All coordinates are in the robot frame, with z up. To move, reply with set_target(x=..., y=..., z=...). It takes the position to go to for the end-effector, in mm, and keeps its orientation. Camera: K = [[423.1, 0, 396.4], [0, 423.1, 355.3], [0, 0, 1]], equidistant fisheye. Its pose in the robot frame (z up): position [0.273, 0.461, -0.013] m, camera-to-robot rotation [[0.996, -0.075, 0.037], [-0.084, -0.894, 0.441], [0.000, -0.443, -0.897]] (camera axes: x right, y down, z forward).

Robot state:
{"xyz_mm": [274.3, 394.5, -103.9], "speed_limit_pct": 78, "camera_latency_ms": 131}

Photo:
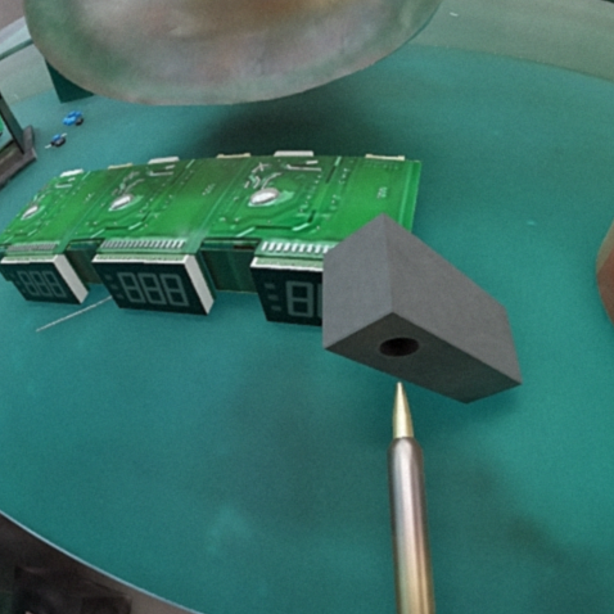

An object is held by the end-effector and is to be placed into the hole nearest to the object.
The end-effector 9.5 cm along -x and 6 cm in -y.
set_target(x=179.3, y=334.5, z=-103.9)
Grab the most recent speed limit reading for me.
78%
